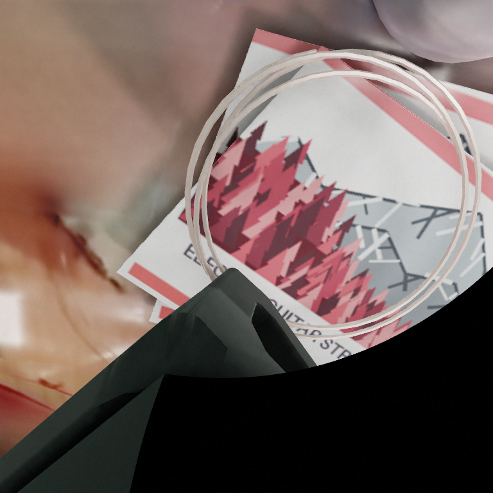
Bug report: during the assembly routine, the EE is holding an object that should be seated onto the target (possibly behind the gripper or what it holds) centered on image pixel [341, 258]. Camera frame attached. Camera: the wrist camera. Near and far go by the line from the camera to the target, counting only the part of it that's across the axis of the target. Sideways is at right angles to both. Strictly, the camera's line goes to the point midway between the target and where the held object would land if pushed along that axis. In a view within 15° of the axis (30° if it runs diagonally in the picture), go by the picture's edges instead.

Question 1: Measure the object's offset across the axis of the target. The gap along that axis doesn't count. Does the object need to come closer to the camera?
No.
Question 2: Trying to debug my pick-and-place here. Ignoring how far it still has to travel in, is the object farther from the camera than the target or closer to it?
Closer
